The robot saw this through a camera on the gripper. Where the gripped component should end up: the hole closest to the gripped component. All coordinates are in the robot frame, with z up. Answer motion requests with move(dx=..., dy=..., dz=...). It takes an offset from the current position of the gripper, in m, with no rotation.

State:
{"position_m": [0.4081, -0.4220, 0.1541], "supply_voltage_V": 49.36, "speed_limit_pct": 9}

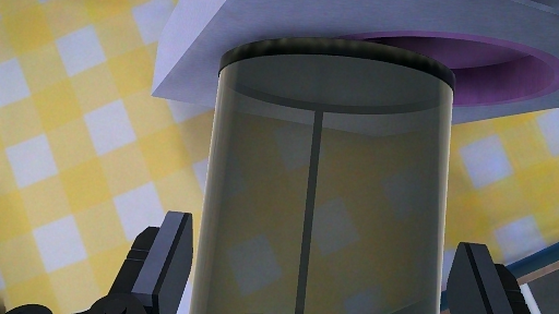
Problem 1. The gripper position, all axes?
[0.4081, -0.4220, 0.1541]
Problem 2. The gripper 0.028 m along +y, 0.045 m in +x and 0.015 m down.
move(dx=0.0450, dy=0.0280, dz=-0.0150)
